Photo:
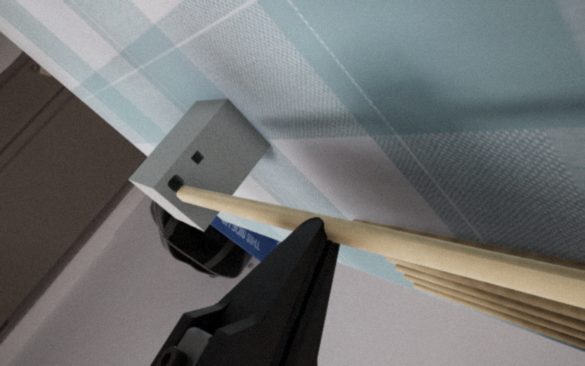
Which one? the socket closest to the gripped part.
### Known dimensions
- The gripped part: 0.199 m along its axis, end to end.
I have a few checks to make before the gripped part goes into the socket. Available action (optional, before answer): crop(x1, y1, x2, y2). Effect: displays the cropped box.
crop(120, 130, 230, 240)
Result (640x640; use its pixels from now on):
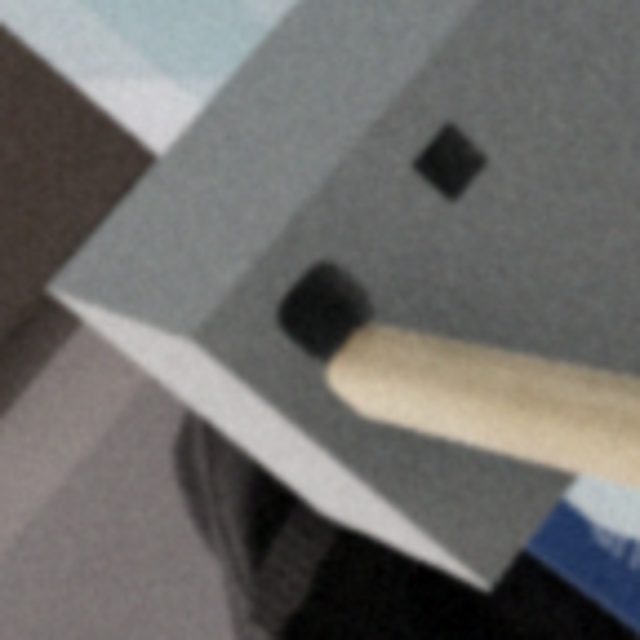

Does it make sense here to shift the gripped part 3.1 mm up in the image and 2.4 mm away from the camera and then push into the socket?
Not yet. Tilt the gripped part's tail end 2.0° away from the camera, pivoting on its leading end. Then make that move, and slide it straight in.

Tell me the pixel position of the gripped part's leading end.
(369, 370)

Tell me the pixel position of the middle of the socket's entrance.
(326, 311)

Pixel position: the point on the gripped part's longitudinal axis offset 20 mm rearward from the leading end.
(482, 397)

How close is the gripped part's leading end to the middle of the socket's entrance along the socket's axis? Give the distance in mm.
17.1 mm

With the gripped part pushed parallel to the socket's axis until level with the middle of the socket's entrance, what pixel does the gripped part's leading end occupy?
(283, 341)

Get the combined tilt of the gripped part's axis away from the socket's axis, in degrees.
2.8°
